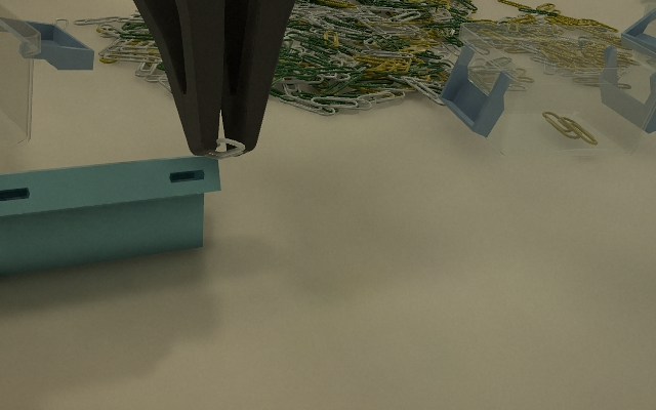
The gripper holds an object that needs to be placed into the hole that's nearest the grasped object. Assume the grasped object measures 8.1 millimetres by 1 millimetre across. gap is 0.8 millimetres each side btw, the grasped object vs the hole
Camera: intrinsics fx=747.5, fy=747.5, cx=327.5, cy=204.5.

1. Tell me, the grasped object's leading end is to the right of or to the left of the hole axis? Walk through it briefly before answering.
Leading end at (205, 154), hole at (187, 176)
Gap along the axis ≈ 1.2 mm
Pushed straight in, it lands at (204, 154)
Its miss has a component of 17.5 px to the right
Scale that way ≈ 3.6 px/mm
Offset = 17.5 / 3.6 = 4.9 mm
Answer: right
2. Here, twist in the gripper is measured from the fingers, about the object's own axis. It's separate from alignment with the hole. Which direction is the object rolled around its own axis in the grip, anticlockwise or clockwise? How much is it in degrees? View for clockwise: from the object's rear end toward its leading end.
18 degrees clockwise
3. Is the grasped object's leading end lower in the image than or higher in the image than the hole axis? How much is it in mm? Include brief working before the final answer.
Leading end at (205, 154), hole at (187, 176)
Gap along the axis ≈ 1.2 mm
Pushed straight in, it lands at (204, 154)
Its miss has a component of 21.6 px toward the top of the picture
Scale that way ≈ 3.67 px/mm
Offset = 21.6 / 3.67 = 5.9 mm
Answer: 5.9 mm higher
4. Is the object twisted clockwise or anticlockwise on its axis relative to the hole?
clockwise
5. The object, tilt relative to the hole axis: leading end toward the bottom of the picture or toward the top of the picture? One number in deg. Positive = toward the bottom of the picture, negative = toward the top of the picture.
5
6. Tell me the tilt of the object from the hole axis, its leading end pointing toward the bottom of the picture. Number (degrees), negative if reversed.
5
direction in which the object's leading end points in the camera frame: [-0.41, 0.03, 0.91]
